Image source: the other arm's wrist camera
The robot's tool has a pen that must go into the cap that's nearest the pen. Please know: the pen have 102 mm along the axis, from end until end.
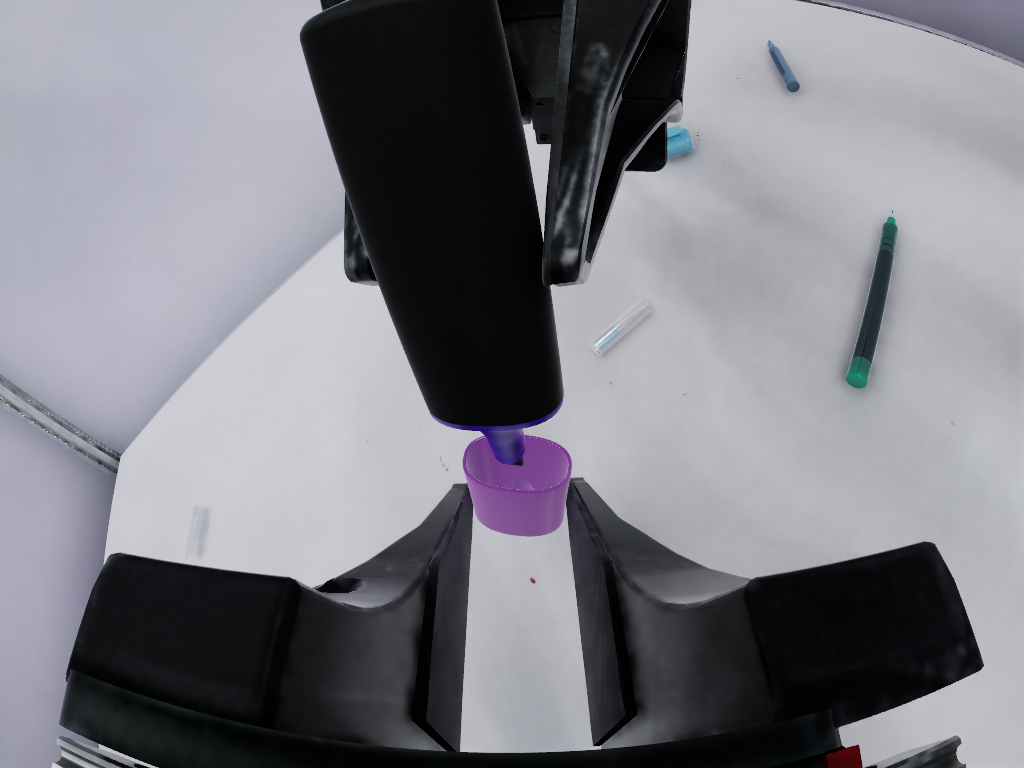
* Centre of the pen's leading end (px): (514, 464)
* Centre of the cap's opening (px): (517, 461)
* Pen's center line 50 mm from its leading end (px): (471, 306)
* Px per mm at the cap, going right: 4.1
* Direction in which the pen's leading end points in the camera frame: [0.15, 0.64, 0.75]
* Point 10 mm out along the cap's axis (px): (515, 440)
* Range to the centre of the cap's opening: 12.7 cm
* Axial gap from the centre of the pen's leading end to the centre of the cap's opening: 2.1 mm
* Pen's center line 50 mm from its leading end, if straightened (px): (504, 313)
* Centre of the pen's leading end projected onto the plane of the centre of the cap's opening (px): (514, 468)
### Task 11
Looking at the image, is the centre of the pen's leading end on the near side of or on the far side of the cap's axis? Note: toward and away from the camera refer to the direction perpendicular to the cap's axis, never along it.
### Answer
Near side
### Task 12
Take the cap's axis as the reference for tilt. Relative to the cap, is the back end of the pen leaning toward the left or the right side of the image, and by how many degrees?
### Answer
Toward the left side, 6 degrees
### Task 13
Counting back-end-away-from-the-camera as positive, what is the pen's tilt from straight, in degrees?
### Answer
3 degrees
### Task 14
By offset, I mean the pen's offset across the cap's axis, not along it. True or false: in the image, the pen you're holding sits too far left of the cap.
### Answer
True
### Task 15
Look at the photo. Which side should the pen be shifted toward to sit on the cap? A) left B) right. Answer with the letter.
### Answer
B
